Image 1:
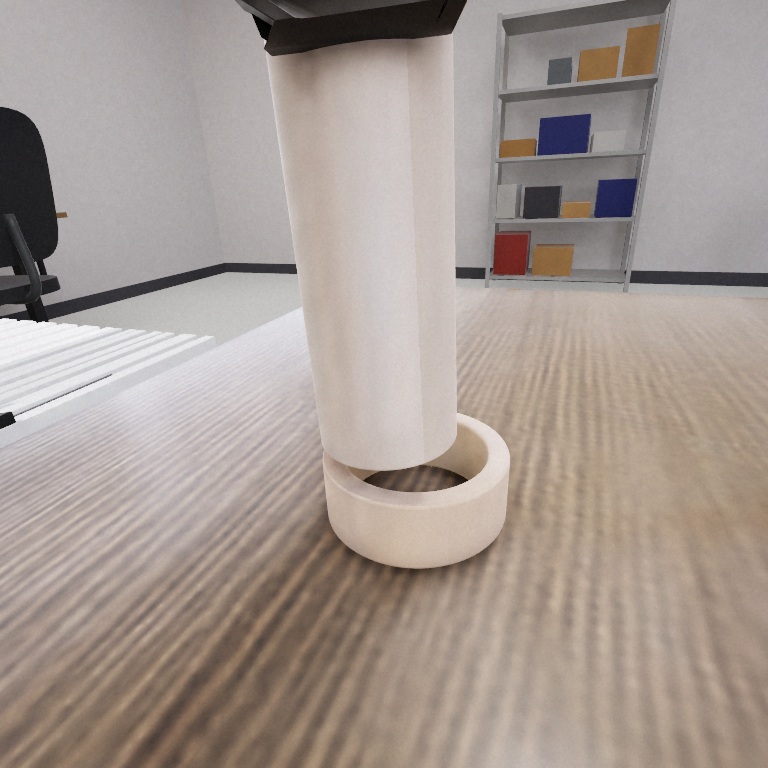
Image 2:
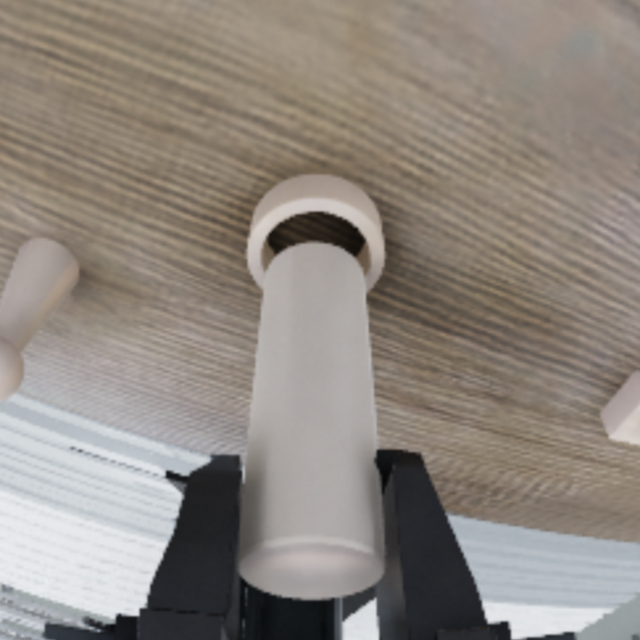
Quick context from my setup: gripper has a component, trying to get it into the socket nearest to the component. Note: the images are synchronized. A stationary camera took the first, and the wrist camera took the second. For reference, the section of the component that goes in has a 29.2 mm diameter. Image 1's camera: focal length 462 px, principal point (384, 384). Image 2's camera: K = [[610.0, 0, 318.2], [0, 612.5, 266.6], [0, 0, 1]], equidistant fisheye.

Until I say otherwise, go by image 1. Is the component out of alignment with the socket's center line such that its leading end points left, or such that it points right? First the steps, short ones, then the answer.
Leading end at (389, 433)
50 mm back along its center line: (368, 182)
If it were straight, that would be at (379, 182)
The difference has a component of 10.2 px left
At about 5.72 px/mm, that's 10.2 / 5.72 = 1.8 mm
Its rear end leans asin(1.8 / 50) = 2° that way, so its leading end points right
=> Right
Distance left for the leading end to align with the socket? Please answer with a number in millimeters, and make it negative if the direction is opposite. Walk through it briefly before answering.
Leading end at (389, 433), socket at (414, 447)
Gap along the axis ≈ 3.7 mm
Pushed straight in, it lands at (389, 448)
Its miss has a component of 25.3 px left
Scale that way ≈ 4.54 px/mm
Offset = 25.3 / 4.54 = 5.6 mm
=> -5.6
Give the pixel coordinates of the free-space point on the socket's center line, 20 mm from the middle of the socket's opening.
(413, 361)
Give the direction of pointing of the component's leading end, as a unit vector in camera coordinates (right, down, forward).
[0.07, 0.92, 0.40]
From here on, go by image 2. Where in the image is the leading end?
(314, 282)
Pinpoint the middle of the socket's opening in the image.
(315, 259)
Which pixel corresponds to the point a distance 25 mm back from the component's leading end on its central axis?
(313, 342)
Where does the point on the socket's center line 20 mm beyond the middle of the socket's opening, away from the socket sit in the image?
(315, 302)
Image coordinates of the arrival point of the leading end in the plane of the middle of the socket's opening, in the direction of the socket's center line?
(314, 274)
